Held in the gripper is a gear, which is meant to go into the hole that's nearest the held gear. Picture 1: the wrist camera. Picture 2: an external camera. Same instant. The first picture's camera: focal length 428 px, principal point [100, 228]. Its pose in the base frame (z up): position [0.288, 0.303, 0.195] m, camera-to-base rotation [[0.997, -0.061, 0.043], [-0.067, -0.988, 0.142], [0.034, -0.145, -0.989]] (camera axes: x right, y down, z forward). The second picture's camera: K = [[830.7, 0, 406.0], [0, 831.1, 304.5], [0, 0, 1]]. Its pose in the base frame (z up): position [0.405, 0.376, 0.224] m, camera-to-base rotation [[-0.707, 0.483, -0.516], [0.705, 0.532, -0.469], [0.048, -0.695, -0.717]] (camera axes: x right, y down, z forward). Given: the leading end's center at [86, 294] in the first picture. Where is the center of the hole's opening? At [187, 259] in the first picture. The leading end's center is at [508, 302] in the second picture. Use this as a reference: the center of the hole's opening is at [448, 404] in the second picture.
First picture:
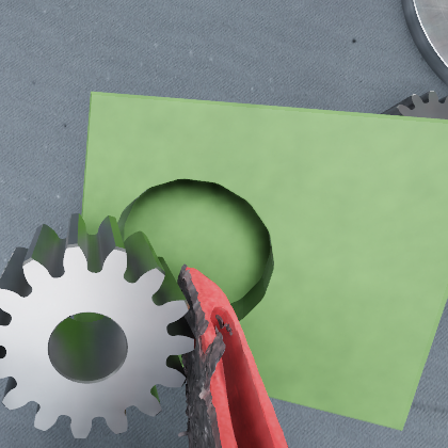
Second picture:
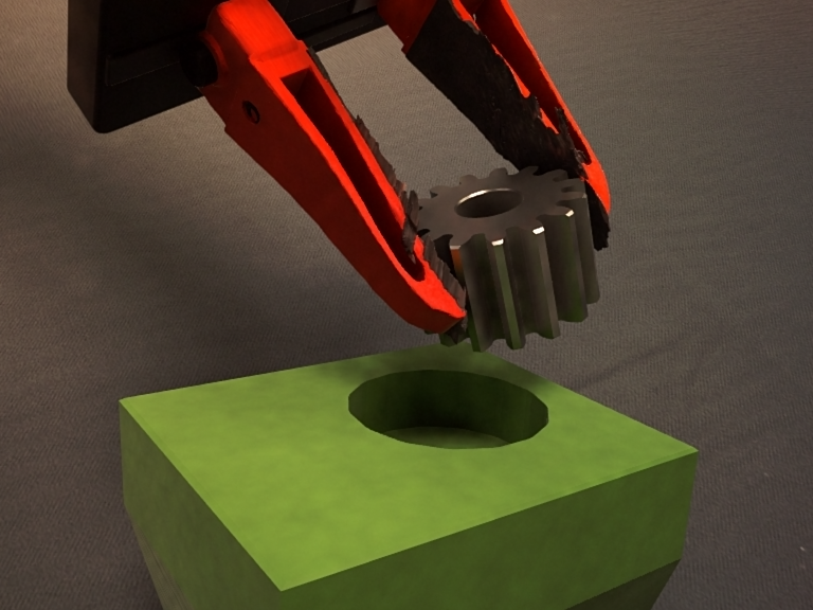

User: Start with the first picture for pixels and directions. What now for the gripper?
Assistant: Swing the gear's rear end 20° left, pivoting on its leading end. Move the gear 22.6 mm right and 5.7 mm up in the image. Then push it straight in.
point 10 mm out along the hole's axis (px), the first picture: [182, 271]
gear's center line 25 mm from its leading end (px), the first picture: [87, 347]
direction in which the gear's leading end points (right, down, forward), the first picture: [-0.04, -0.26, 0.96]
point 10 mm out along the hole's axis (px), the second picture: [450, 361]
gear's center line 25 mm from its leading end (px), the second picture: [489, 205]
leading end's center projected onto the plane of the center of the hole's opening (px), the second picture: [501, 377]
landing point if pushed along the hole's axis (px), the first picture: [108, 270]
